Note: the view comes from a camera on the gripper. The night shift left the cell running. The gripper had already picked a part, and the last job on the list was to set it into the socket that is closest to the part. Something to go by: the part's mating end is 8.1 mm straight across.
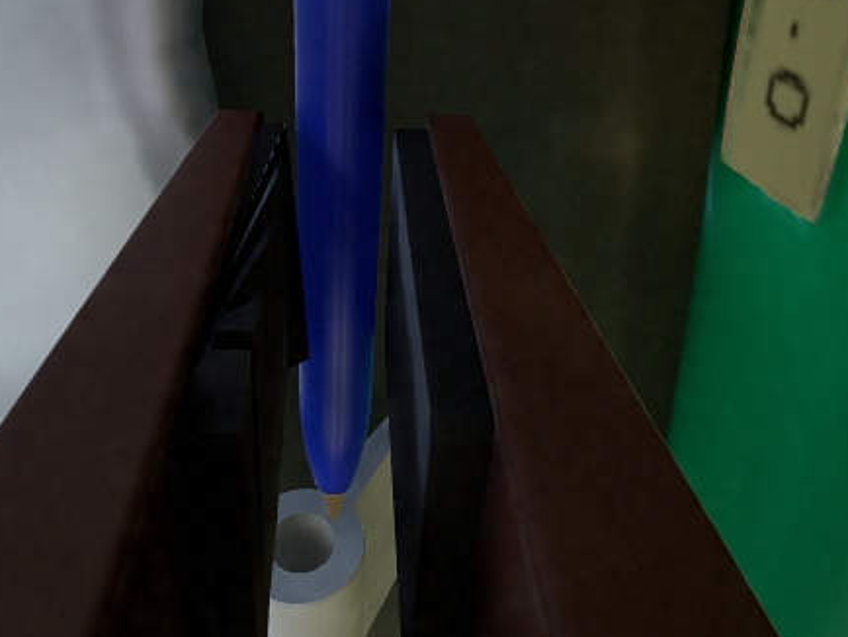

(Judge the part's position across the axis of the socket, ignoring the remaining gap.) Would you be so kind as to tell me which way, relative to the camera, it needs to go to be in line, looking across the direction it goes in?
Away from the camera
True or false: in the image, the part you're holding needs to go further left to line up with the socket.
True
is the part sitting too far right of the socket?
yes
